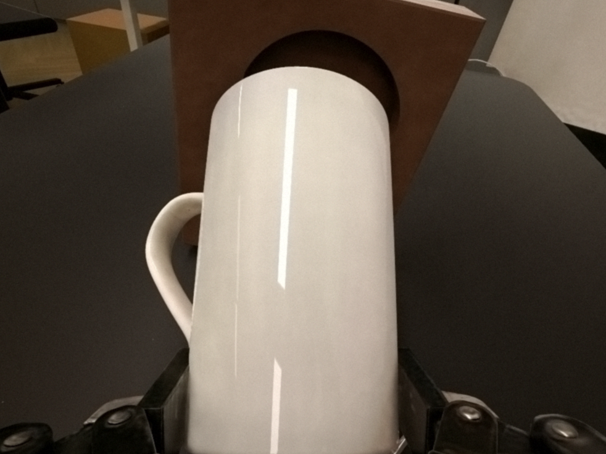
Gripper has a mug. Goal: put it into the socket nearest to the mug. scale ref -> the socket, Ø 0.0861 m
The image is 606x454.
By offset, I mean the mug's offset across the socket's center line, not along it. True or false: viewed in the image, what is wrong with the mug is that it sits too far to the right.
False

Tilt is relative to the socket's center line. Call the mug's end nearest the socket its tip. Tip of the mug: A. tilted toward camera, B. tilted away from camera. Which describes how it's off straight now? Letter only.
A

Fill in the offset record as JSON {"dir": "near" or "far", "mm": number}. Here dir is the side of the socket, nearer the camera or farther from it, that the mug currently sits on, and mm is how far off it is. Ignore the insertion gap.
{"dir": "far", "mm": 1.0}

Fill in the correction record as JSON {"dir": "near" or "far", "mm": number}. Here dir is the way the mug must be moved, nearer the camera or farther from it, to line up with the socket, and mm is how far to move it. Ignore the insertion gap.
{"dir": "near", "mm": 1.0}

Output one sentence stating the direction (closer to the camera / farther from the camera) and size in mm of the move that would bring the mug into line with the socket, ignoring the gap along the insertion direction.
Move it 1.0 mm closer to the camera.
